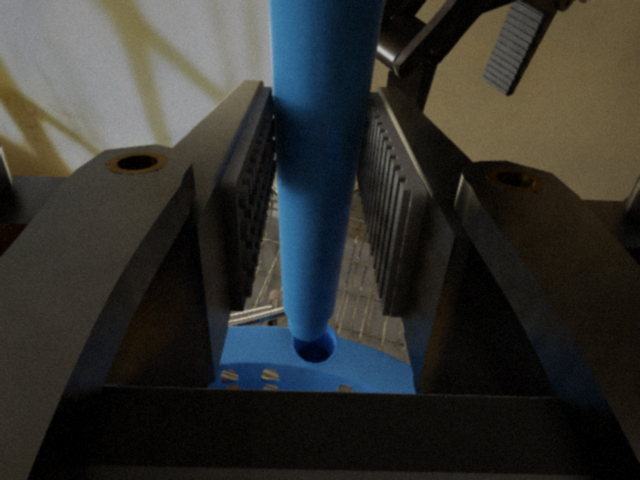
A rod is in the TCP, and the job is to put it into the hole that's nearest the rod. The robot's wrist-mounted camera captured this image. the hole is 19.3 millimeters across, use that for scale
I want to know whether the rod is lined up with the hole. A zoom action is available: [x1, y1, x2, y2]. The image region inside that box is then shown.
[210, 270, 370, 430]
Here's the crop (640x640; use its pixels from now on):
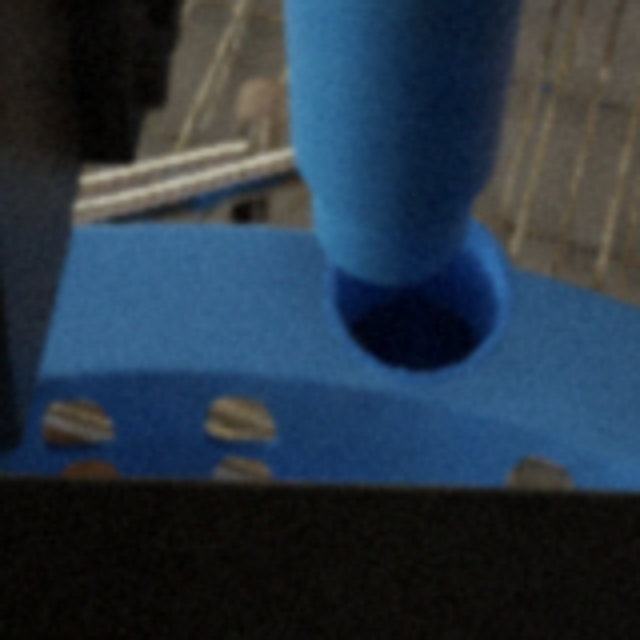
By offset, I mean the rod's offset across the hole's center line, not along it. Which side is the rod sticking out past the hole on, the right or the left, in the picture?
left
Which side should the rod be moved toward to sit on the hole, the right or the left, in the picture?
right
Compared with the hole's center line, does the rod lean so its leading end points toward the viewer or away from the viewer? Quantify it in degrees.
Toward, 1°
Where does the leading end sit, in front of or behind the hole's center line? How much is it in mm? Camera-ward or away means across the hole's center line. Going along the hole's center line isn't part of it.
Behind, 1.5 mm
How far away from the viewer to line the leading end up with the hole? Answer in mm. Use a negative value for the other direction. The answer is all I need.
-1.5
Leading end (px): (391, 214)
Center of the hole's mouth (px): (420, 289)
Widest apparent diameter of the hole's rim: 167 px
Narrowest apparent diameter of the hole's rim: 158 px
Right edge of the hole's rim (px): (503, 297)
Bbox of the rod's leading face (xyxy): [313, 144, 470, 288]
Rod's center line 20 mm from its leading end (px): (396, 126)
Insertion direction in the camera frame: [-0.06, 0.58, 0.81]
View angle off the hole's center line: 23°
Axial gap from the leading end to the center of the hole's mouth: 16.2 mm
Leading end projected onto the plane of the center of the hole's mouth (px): (387, 273)
